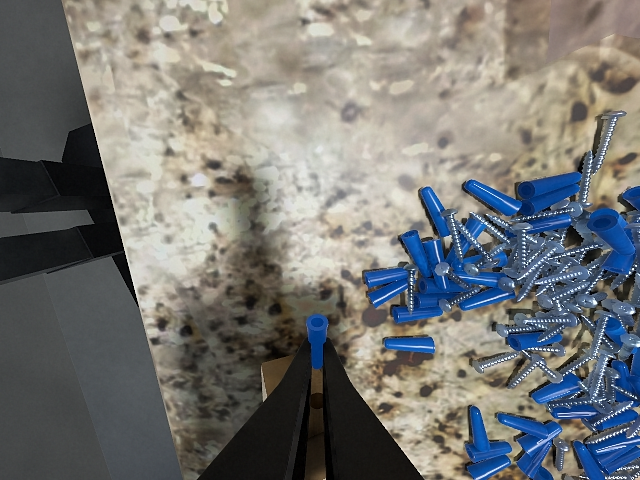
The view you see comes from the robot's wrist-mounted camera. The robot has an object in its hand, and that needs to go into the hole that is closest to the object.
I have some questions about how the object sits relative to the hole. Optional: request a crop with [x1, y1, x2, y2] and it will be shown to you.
[210, 300, 390, 480]
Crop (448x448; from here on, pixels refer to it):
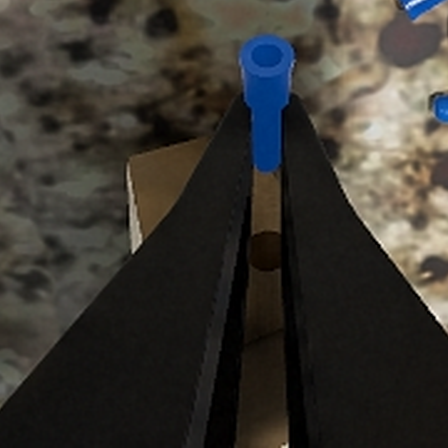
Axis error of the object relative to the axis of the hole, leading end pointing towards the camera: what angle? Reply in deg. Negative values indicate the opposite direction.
-14
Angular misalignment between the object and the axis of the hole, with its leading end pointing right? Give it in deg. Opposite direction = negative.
0
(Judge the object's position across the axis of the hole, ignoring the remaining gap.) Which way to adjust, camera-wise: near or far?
Near.
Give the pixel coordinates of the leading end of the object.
(266, 163)
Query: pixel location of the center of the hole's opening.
(267, 250)
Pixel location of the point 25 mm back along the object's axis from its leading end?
(266, 67)
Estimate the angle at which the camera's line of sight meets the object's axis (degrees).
35°
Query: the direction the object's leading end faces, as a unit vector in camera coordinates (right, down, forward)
[-0.01, 0.90, 0.43]
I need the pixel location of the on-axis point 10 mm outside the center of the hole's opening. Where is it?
(267, 205)
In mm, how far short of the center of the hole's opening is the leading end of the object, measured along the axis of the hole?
16.7 mm
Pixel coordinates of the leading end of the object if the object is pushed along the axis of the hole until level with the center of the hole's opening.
(266, 236)
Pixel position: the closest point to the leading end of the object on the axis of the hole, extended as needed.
(267, 175)
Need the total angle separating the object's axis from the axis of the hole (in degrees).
14°
